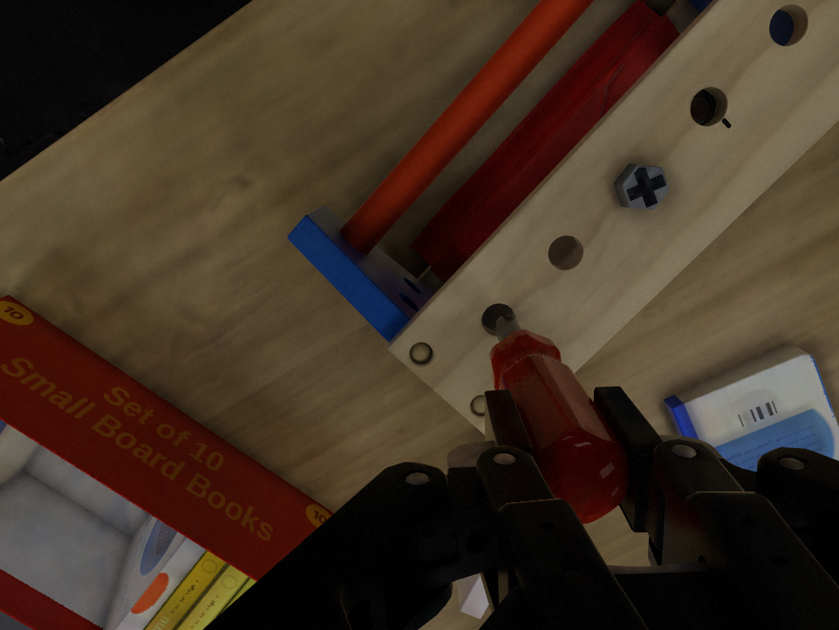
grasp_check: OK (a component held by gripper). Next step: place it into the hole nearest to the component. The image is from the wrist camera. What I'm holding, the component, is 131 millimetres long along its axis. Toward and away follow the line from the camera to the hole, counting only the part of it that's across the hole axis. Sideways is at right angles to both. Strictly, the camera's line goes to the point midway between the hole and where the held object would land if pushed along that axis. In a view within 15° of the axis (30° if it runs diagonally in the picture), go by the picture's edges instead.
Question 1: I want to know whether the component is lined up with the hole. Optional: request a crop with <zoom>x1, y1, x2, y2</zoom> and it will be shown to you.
<zoom>460, 280, 560, 380</zoom>
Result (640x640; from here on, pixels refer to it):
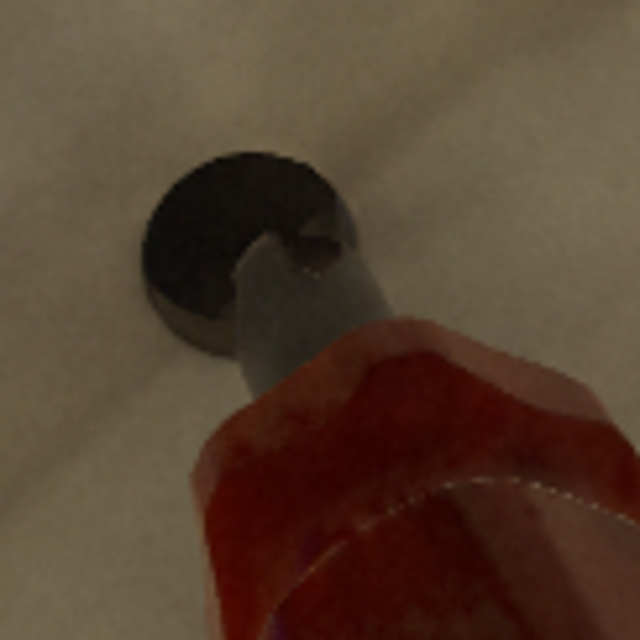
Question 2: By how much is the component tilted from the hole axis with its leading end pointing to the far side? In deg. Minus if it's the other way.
-0.9
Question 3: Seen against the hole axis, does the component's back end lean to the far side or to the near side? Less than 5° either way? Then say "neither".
neither
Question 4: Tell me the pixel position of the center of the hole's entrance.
(250, 257)
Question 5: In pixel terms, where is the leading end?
(277, 259)
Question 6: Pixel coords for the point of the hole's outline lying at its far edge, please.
(293, 350)
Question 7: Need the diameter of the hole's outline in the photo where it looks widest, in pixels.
215
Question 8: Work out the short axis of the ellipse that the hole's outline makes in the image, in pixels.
203
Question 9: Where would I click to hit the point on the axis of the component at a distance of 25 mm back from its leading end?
(332, 374)
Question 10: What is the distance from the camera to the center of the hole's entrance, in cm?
26.7 cm
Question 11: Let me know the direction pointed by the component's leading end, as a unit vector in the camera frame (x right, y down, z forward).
[0.00, -0.28, 0.96]
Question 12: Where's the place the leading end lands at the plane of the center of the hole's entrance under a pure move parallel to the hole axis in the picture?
(273, 251)
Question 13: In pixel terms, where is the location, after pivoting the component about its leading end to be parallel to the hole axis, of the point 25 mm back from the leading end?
(329, 369)
